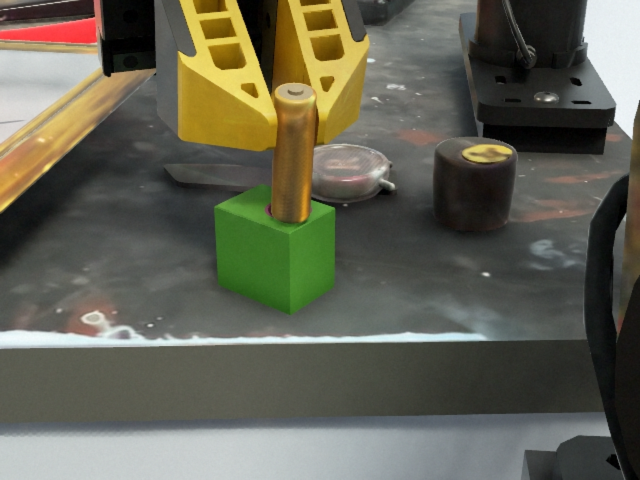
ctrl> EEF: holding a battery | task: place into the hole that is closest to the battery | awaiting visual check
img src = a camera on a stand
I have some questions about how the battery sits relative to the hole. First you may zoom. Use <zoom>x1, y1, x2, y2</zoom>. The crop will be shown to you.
<zoom>190, 70, 420, 300</zoom>
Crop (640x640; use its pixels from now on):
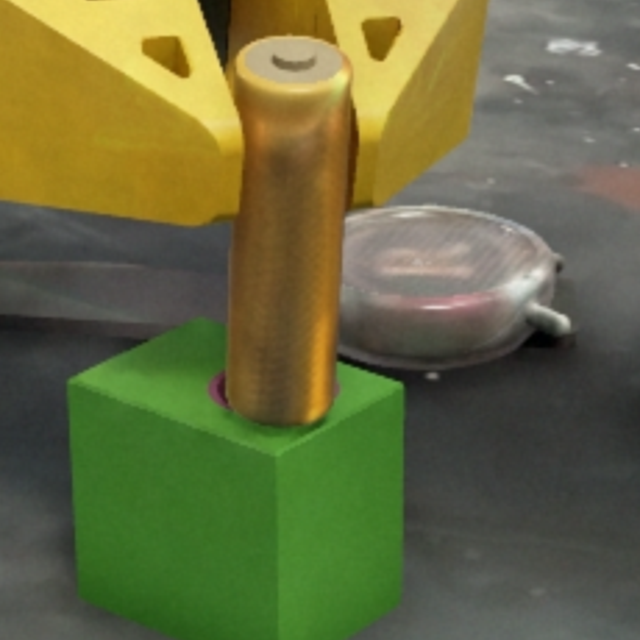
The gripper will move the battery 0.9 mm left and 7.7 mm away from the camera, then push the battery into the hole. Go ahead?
No. Tilt the battery's upper end 2° left and 10° away from the camera, pivoting on its bottom. Then make that move, and slide it straight in.
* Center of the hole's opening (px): (273, 387)
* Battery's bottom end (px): (280, 399)
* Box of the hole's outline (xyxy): [216, 364, 330, 412]
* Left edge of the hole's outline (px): (216, 388)
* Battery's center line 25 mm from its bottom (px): (287, 234)
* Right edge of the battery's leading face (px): (335, 400)
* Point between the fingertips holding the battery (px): (301, 169)
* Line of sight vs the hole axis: 65°
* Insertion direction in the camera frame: [0.00, 0.89, 0.45]
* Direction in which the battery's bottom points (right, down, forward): [-0.05, 0.80, 0.60]
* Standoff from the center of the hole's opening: 2.0 mm
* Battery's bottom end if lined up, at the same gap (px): (273, 374)
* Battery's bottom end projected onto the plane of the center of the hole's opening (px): (280, 412)
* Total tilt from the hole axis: 10°
